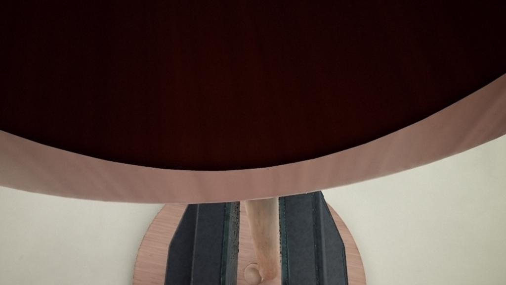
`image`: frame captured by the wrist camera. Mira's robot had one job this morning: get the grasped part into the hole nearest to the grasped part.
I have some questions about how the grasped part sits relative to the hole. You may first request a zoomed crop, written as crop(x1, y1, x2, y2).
crop(230, 185, 330, 285)
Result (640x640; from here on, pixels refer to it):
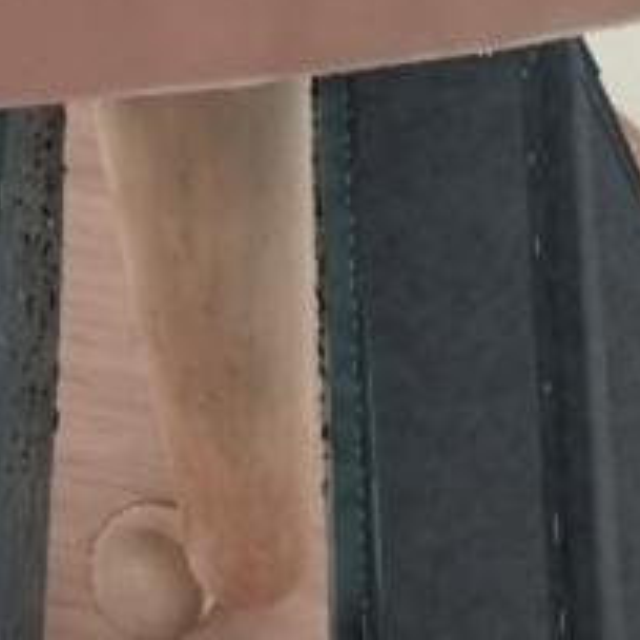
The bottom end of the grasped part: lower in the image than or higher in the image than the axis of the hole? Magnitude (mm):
Higher, 1.1 mm
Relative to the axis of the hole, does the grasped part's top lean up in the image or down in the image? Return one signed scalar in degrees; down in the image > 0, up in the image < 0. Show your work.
Lower end at [249, 545]
50 mm back along its center line: [235, 417]
If it were straight, that would be at [364, 391]
The difference has a component of 27.6 px down in the image
At about 12.59 px/mm, that's 27.6 / 12.59 = 2.2 mm
Its top leans asin(2.2 / 50) = 3° that way, so its lower end points up in the image
Final answer: 3
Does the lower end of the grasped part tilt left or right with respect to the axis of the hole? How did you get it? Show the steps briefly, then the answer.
Lower end at [249, 545]
50 mm back along its center line: [235, 417]
If it were straight, that would be at [364, 391]
The difference has a component of 127.2 px left
At about 12.43 px/mm, that's 127.2 / 12.43 = 10.2 mm
Its top leans asin(10.2 / 50) = 12° that way, so its lower end points right
Final answer: Right
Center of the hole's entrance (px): [156, 569]
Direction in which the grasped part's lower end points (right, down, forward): [0.06, 0.47, 0.88]
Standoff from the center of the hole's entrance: 5.9 mm
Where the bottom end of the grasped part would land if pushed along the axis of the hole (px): [238, 560]
